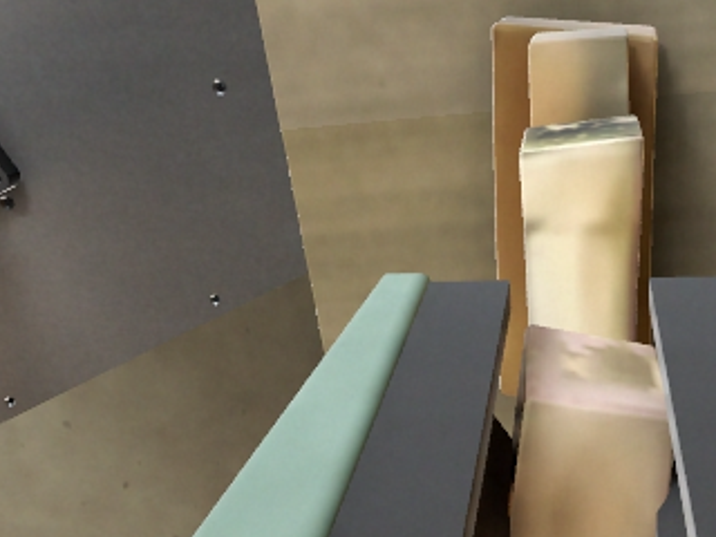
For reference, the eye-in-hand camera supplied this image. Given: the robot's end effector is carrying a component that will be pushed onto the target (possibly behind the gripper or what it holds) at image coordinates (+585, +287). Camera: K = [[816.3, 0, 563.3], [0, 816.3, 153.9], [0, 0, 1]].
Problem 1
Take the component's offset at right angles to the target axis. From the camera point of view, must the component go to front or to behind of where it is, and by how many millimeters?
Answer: To behind, 5.5 mm
